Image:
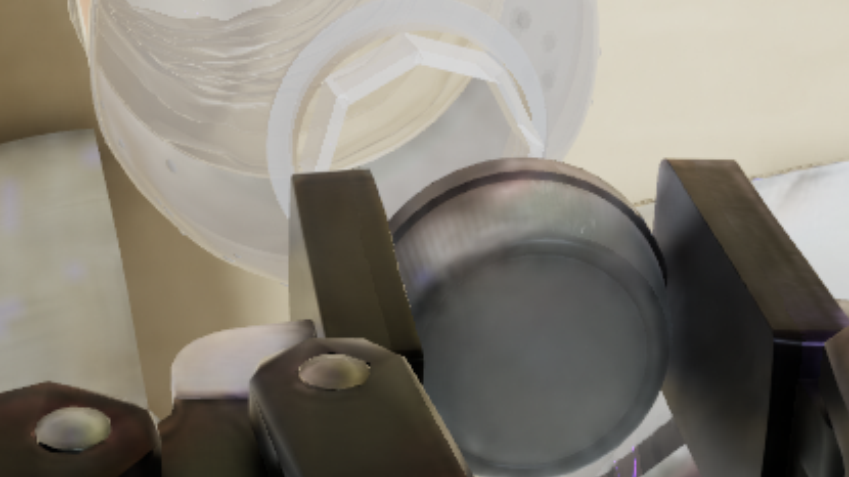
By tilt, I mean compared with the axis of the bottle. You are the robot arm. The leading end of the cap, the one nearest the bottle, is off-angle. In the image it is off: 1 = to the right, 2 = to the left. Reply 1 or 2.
1

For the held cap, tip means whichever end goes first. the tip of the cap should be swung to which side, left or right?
left

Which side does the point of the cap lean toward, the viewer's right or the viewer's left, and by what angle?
The viewer's right, 5°

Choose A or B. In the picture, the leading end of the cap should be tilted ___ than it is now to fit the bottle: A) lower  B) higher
A

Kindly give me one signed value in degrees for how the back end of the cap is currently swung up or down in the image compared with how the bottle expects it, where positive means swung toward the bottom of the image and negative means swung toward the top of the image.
+4°

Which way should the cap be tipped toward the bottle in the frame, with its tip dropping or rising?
dropping

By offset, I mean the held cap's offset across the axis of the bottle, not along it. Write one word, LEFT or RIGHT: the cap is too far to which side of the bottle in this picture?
RIGHT

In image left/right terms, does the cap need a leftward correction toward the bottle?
Yes

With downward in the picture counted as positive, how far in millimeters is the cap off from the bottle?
+7.1 mm

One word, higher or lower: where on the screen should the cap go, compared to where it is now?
higher

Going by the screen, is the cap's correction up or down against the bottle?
The correction is up on the screen.
